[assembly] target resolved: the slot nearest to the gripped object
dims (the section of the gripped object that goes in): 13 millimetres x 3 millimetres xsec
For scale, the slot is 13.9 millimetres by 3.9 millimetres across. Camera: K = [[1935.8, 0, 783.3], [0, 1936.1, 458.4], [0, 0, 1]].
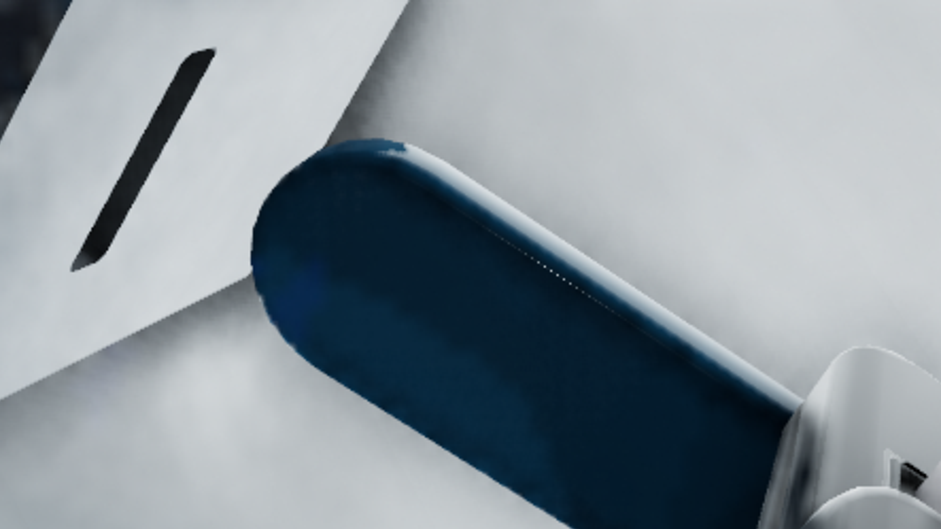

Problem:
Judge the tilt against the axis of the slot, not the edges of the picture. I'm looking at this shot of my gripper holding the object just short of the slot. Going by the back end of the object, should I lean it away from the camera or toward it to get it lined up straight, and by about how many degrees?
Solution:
Toward the camera, 5°
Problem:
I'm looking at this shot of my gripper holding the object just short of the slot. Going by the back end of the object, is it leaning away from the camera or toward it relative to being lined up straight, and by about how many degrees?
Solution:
Away from the camera, 5°
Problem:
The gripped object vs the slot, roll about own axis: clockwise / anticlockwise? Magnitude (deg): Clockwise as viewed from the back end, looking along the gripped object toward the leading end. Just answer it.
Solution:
5° anticlockwise
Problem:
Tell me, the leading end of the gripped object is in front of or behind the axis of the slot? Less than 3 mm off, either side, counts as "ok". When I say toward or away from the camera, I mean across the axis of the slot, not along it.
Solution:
ok
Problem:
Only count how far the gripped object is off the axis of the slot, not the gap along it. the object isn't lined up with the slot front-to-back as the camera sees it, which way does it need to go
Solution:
back, away from the camera
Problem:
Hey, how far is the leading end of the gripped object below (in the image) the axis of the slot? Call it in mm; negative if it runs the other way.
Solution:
-2.2
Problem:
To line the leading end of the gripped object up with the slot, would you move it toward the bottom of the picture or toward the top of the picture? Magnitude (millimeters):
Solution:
2.2 mm down
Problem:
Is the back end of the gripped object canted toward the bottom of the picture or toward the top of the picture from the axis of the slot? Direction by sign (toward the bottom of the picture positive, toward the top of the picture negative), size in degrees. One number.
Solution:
-2
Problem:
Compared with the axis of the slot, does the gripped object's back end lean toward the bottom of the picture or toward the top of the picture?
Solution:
up
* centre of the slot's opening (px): (142,161)
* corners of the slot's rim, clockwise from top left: (186,53), (220,46), (102,260), (66,275)
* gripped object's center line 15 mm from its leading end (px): (518,357)
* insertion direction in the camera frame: [-0.82, -0.57, -0.05]
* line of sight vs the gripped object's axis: 81°
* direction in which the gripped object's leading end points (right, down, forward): [-0.83, -0.54, -0.13]
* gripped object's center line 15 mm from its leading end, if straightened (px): (511,365)
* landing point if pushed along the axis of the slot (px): (157,118)
